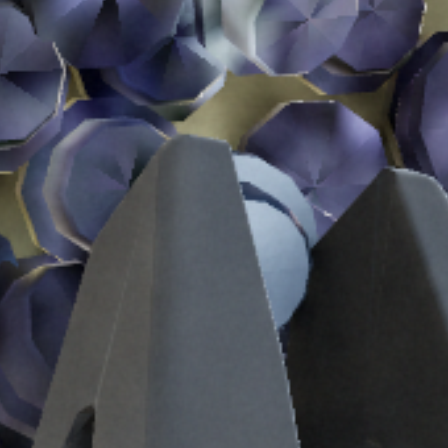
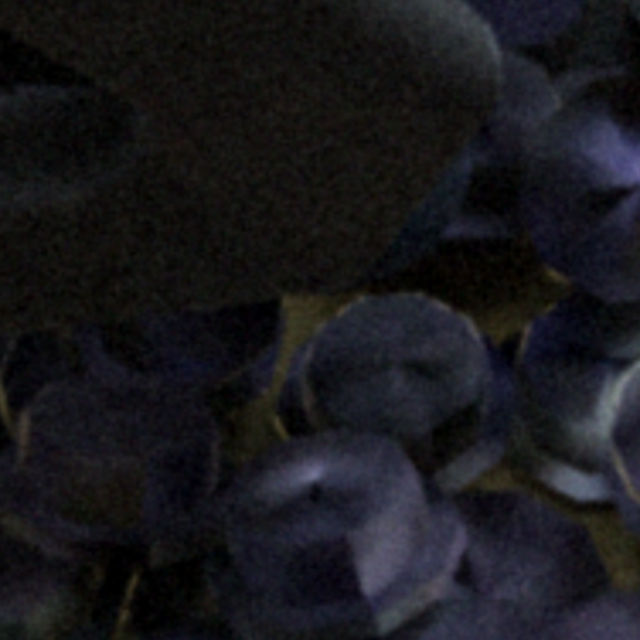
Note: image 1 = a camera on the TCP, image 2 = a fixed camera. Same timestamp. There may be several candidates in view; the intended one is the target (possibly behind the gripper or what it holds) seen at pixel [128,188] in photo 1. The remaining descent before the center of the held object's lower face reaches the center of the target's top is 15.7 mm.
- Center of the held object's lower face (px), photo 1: (213, 251)
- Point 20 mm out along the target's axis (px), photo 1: (247, 213)
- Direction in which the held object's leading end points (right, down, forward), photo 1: [-0.32, -0.14, 0.94]
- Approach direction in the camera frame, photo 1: [-0.43, 0.02, 0.90]
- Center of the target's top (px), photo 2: (396, 361)
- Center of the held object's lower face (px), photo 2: (334, 186)
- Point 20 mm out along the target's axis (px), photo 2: (389, 118)
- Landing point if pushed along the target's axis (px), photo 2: (345, 370)
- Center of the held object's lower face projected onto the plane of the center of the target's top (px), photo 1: (123, 227)
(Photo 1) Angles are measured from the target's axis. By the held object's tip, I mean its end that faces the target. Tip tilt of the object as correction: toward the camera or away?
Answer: As correction, the tip should be tilted 4° toward the camera.
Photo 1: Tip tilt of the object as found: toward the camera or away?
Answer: As found, the tip is tilted 4° away from the camera.
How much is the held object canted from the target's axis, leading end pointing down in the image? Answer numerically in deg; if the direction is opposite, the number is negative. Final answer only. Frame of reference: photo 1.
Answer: -11
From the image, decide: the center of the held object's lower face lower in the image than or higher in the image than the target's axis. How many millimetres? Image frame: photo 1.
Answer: Lower, 2.7 mm
